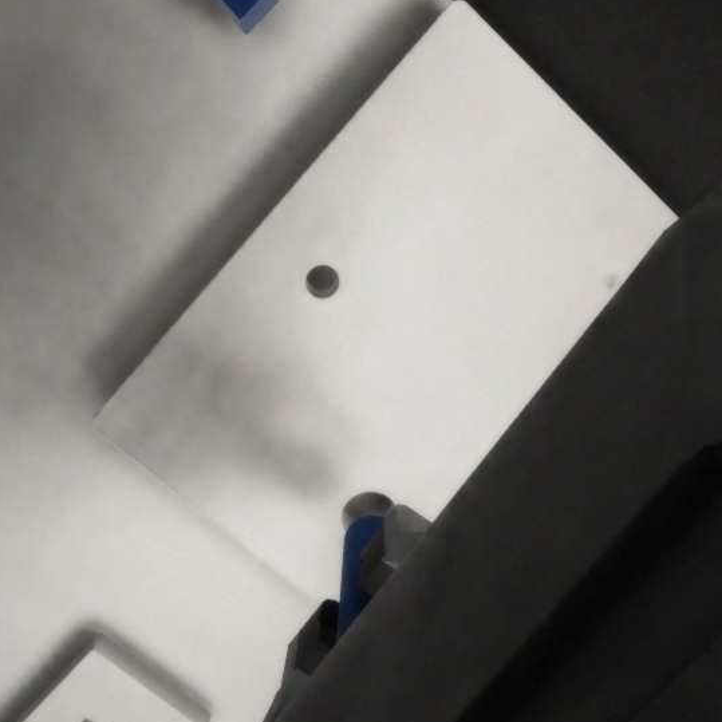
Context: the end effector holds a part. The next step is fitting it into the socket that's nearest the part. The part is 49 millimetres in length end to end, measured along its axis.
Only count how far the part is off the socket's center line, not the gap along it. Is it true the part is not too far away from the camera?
Yes
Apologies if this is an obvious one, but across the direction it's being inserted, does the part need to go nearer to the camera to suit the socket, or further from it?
further
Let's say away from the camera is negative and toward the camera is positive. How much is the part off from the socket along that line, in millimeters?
+4 mm
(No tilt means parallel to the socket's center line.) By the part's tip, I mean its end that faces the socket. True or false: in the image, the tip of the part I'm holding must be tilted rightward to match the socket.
False
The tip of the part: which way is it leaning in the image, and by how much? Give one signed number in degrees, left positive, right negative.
-4°
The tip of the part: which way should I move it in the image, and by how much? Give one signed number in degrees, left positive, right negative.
4°
